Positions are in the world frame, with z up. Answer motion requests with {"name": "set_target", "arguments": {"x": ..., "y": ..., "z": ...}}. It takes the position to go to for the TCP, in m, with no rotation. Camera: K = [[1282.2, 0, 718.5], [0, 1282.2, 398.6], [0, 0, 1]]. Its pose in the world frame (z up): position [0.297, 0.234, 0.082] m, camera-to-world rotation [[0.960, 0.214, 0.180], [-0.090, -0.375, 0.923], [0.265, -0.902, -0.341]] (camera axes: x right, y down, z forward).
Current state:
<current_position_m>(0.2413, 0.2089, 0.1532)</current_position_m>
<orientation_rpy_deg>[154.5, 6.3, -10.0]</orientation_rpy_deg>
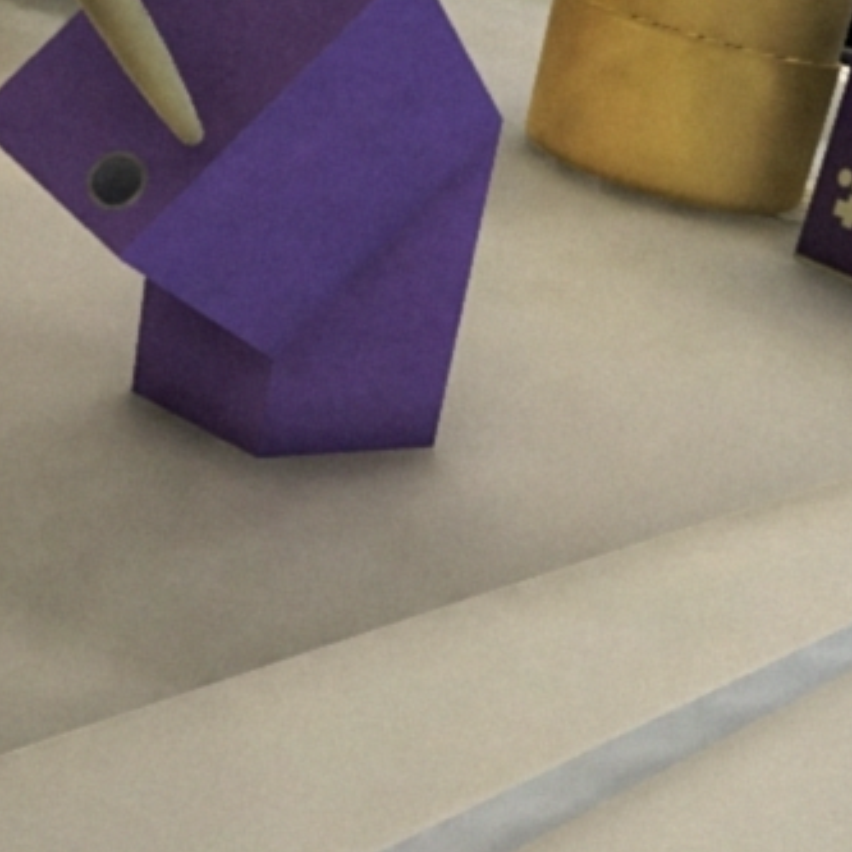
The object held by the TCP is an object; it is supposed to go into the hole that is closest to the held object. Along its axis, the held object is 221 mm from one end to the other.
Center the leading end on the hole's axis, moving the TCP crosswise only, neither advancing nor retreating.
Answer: {"name": "set_target", "arguments": {"x": 0.2337, "y": 0.2081, "z": 0.1476}}

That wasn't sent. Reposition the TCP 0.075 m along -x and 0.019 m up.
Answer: {"name": "set_target", "arguments": {"x": 0.1663, "y": 0.2089, "z": 0.1722}}
